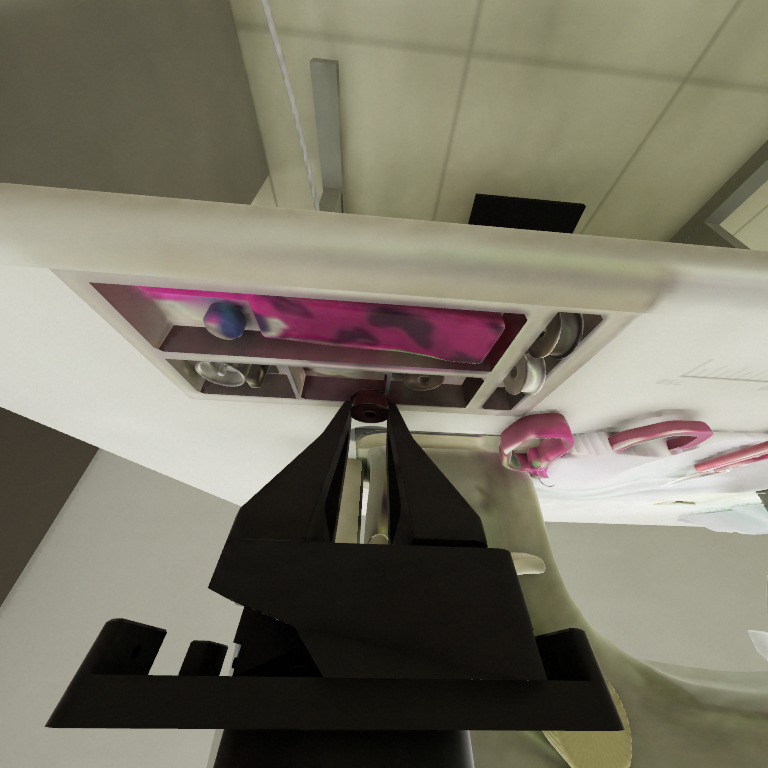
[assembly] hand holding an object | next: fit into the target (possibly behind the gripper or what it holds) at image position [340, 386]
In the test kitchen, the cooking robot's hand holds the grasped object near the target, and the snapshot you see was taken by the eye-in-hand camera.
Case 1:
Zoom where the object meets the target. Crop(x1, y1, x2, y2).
crop(230, 260, 470, 500)
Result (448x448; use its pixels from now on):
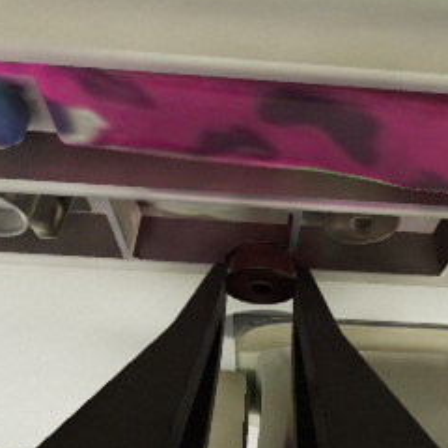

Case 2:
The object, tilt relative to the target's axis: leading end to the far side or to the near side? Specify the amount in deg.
1° to the far side

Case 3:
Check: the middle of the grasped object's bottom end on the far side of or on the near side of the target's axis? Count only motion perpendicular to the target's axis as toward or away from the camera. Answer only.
far side

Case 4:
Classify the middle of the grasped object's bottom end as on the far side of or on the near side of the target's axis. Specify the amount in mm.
9.0 mm to the far side
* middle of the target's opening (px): (206, 236)
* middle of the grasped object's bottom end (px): (262, 261)
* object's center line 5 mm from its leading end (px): (261, 276)
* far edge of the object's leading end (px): (259, 278)
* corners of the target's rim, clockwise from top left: (107, 197), (295, 209), (286, 267), (131, 259)
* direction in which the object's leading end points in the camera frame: [0.04, -0.83, 0.56]
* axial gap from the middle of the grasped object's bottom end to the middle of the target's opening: 0.8 mm
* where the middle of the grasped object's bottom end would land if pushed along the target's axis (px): (262, 258)
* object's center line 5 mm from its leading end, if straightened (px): (261, 276)
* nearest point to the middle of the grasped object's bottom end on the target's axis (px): (205, 239)
